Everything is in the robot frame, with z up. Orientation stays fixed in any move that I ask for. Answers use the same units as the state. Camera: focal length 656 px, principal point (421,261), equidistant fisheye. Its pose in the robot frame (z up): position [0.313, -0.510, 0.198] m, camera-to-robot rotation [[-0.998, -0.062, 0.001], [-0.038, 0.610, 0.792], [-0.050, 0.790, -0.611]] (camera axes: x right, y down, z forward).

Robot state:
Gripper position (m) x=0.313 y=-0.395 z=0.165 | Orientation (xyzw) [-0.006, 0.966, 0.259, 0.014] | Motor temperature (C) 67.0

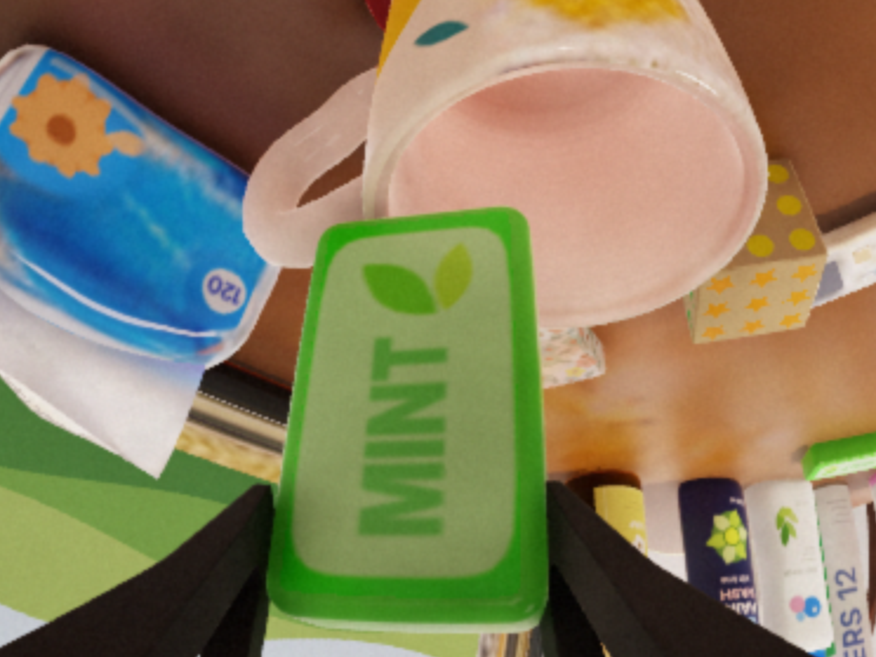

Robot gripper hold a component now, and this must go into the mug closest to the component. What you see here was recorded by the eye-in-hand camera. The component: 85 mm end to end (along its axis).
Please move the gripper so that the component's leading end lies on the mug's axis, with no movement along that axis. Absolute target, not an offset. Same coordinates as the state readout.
x=0.282 y=-0.403 z=0.165
